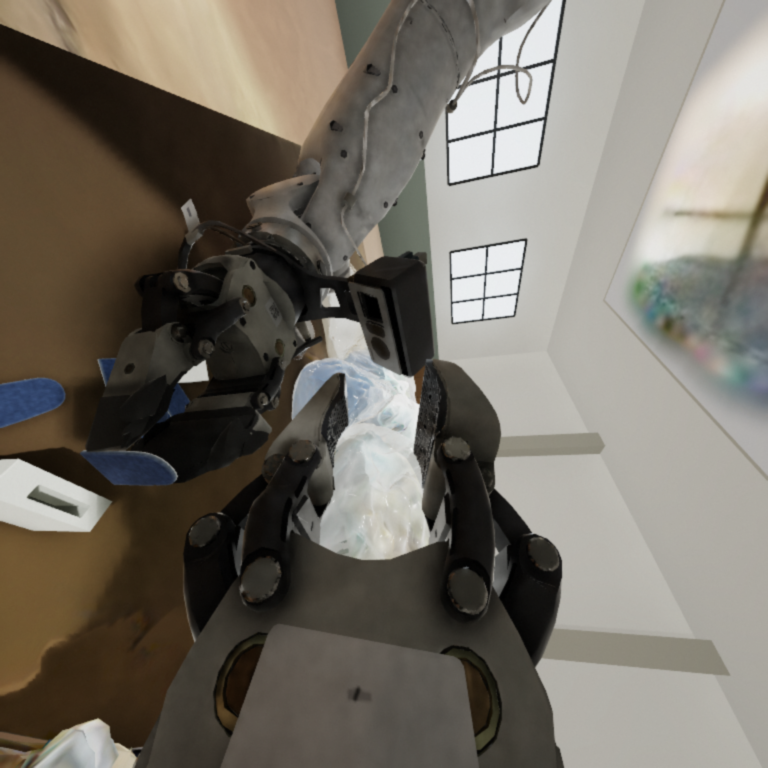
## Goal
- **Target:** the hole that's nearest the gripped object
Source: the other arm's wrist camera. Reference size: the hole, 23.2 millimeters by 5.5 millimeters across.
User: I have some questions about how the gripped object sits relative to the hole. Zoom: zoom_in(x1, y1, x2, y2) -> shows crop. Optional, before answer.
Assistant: zoom_in(0, 330, 270, 600)
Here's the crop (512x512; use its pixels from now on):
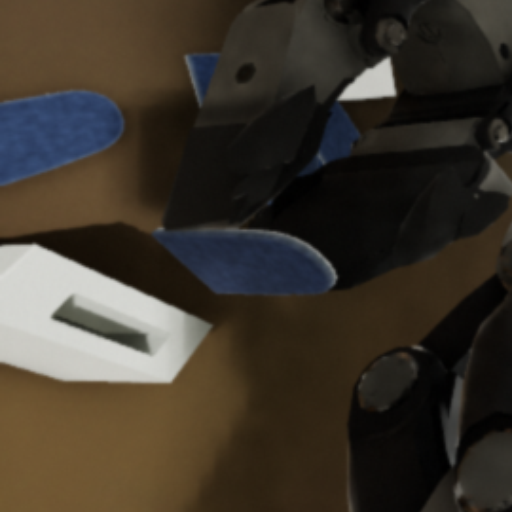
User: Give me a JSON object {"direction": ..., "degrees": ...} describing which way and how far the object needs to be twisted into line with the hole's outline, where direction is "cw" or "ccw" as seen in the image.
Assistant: {"direction": "ccw", "degrees": 12}
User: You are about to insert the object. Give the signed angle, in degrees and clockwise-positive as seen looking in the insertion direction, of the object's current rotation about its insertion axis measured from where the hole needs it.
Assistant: +12°
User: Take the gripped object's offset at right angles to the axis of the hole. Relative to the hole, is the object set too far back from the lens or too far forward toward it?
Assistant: Too far forward toward the lens, 7 mm.
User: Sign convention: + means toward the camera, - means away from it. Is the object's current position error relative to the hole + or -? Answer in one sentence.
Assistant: The error is +.
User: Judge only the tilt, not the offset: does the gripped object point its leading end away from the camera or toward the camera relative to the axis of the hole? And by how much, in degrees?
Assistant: Away, 1°
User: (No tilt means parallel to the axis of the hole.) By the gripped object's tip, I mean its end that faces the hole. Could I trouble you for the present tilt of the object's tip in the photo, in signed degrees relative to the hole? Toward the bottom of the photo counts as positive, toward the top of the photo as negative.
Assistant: -2°
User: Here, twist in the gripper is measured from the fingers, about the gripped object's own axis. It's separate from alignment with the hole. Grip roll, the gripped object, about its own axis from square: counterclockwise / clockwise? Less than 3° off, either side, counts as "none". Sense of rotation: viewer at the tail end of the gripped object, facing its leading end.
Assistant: Clockwise
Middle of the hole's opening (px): [115, 326]
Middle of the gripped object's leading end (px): [187, 261]
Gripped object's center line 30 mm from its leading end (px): [297, 263]
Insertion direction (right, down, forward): [-0.98, 0.08, 0.19]
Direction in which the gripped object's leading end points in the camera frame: [-0.97, 0.05, 0.22]
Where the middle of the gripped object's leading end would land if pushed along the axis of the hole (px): [94, 265]
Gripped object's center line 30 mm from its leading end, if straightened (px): [302, 257]
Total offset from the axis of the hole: 15 mm
